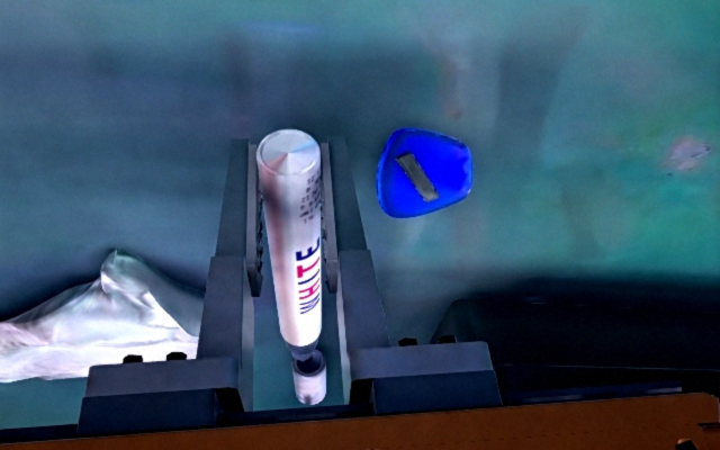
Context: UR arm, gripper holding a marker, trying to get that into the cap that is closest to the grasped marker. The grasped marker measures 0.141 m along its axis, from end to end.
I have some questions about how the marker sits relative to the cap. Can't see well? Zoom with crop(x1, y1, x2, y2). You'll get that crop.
crop(230, 300, 350, 420)
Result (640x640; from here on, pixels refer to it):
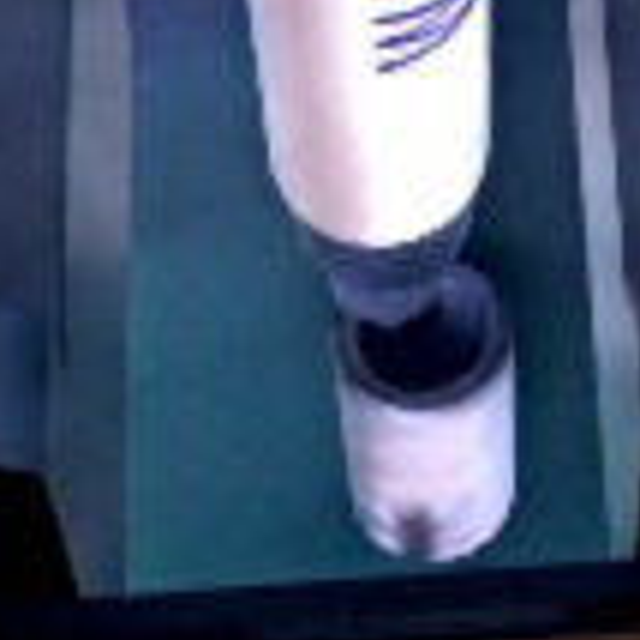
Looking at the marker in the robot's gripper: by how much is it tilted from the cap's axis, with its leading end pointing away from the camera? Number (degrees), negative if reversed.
9
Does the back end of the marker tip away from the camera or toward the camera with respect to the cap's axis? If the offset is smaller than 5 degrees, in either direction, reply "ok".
Toward
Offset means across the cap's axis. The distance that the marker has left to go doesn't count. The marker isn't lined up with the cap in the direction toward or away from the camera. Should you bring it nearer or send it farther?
Farther
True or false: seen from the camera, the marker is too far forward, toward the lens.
True
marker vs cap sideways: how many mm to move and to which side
2.5 mm, right
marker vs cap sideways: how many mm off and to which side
2.5 mm, left
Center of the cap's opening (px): (422, 332)
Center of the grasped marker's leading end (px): (391, 319)
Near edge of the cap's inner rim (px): (427, 391)
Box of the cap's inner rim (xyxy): [356, 274, 487, 391]
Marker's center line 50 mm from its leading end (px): (372, 51)
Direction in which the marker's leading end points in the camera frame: [-0.05, 0.56, 0.83]
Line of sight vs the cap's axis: 30 degrees
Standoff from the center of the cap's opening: 6.8 mm
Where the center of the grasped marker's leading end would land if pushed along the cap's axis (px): (395, 360)
